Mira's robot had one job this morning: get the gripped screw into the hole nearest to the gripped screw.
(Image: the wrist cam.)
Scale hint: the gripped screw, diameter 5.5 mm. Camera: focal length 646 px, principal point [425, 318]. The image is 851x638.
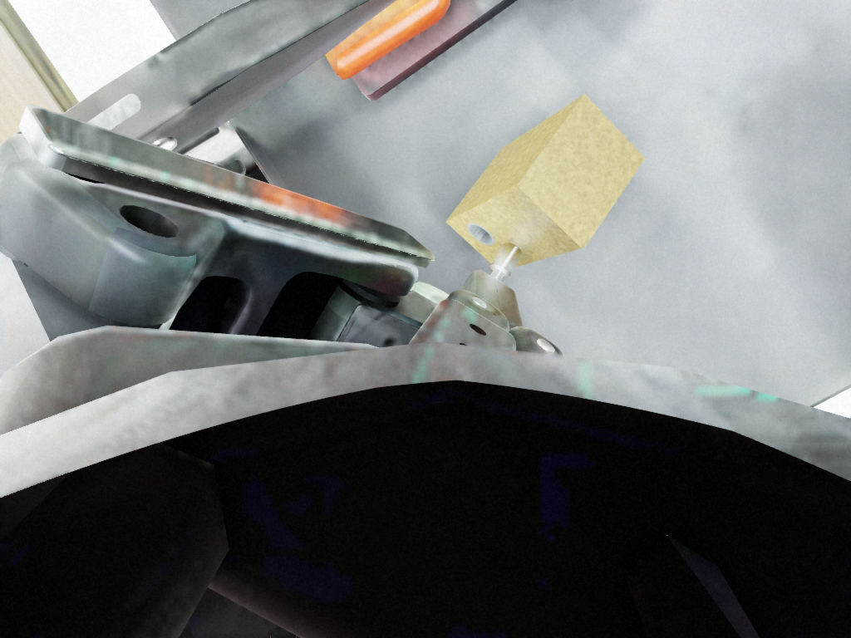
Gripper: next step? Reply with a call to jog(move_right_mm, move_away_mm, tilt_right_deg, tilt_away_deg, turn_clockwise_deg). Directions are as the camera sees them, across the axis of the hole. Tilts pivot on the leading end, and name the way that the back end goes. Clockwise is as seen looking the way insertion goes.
jog(-9.1, 6.1, -4, -1, 0)
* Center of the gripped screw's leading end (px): [513, 248]
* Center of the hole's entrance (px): [480, 234]
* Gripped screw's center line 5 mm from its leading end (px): [503, 264]
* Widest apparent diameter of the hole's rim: 27 px
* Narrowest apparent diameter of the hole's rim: 12 px
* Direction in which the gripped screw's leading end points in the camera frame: [0.52, -0.81, 0.27]

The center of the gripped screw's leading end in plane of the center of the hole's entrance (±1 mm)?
Yes
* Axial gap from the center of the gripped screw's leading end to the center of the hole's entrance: 1 mm
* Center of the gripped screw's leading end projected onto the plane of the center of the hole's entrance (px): [515, 246]
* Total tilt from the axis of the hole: 4°
